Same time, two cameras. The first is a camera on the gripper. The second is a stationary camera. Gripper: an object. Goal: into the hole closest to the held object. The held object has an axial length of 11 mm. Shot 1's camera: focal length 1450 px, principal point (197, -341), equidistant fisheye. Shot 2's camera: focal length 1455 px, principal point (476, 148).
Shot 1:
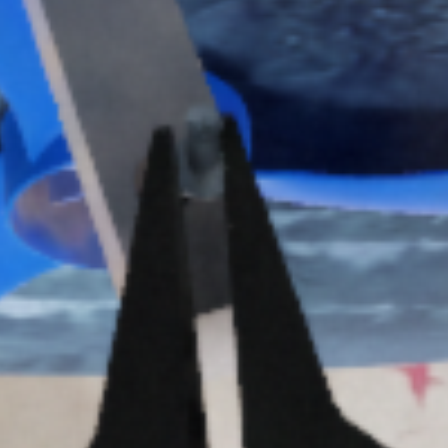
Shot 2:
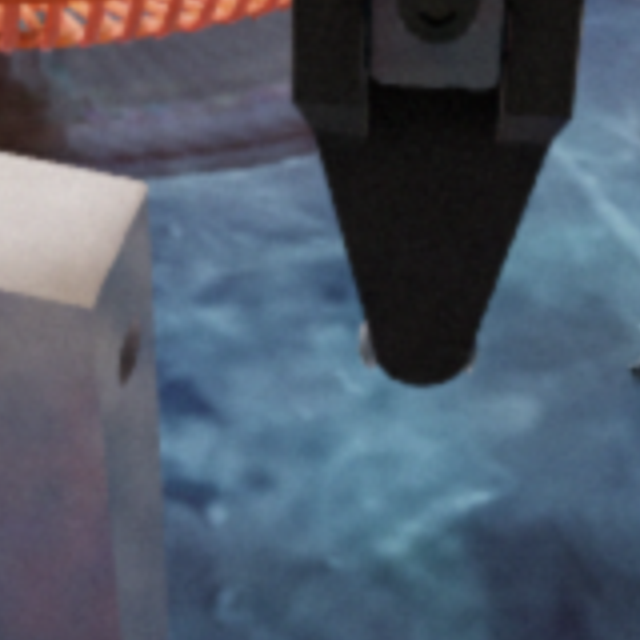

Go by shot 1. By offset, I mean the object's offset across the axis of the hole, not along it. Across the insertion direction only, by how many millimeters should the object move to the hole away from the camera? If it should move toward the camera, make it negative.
+10.1 mm
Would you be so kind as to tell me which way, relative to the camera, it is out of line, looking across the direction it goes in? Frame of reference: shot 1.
Toward the camera
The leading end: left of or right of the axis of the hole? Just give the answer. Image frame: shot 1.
Right
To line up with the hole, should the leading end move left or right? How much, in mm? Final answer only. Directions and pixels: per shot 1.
Left, 3.6 mm
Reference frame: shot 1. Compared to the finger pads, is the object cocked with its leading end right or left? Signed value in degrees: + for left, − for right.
7
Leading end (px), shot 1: (202, 176)
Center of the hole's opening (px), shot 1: (165, 180)
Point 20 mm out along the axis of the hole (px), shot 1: (163, 90)
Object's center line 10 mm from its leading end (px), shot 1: (204, 123)
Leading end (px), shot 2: (360, 329)
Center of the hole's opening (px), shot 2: (130, 350)
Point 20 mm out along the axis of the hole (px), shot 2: (333, 392)
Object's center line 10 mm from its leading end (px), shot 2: (467, 355)
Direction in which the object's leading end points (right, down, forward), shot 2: [-0.97, -0.23, 0.02]
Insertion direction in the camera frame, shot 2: [-0.98, -0.20, 0.03]
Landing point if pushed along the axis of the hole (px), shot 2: (124, 280)
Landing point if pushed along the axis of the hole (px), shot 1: (199, 266)
